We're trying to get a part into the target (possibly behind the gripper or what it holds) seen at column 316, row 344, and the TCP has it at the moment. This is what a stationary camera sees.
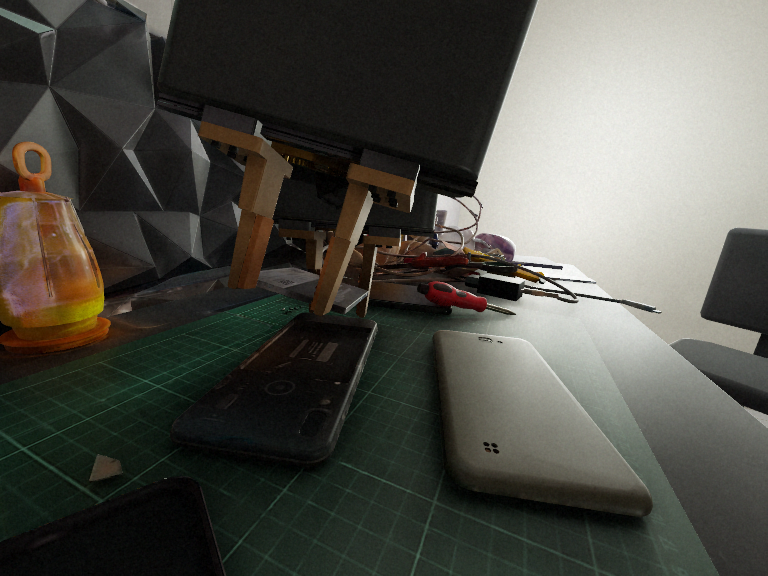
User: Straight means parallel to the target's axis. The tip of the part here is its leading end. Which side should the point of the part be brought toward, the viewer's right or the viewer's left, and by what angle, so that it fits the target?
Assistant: The viewer's right, 14°
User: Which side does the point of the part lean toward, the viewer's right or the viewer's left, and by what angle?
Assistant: The viewer's left, 14°
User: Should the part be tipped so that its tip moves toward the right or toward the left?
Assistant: Its tip should move toward the right.
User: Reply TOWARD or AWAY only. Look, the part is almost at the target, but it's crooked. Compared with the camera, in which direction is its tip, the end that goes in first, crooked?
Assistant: TOWARD
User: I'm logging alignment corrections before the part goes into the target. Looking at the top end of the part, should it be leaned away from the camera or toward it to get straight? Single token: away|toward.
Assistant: toward
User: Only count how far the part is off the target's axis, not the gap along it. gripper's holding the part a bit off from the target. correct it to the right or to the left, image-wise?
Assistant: to the right
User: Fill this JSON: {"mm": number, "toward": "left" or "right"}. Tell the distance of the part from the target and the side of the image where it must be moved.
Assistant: {"mm": 2.7, "toward": "right"}
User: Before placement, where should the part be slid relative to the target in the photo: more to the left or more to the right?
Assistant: It should be slid more to the right.
